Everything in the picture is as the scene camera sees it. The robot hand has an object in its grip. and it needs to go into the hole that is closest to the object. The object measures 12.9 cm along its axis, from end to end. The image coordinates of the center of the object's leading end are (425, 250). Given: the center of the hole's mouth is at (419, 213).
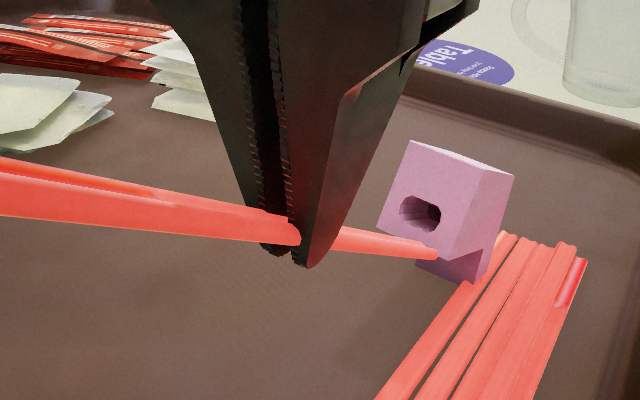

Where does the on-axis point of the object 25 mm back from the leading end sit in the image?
(393, 245)

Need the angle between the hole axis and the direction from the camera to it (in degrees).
17

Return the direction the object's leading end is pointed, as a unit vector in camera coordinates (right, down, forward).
[0.41, 0.12, 0.91]

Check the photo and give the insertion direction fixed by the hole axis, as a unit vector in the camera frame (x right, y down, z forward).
[0.45, 0.00, 0.89]

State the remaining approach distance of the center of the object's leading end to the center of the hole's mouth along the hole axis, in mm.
5 mm

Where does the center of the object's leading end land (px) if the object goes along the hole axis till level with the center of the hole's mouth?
(431, 249)

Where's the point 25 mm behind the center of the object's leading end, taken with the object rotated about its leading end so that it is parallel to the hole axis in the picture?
(388, 260)

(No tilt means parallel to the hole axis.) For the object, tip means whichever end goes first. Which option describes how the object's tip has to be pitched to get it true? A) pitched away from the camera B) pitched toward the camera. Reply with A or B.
B

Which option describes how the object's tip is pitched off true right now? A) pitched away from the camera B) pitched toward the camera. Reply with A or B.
A

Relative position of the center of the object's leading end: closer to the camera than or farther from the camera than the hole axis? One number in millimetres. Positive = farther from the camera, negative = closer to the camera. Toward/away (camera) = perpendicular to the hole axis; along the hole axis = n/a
-1

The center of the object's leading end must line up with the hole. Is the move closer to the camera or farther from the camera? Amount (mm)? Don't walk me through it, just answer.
1 mm farther

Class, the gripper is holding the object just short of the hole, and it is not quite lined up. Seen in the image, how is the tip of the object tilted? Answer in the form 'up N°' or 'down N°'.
down 6°

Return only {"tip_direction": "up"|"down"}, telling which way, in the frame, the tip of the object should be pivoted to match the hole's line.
{"tip_direction": "up"}
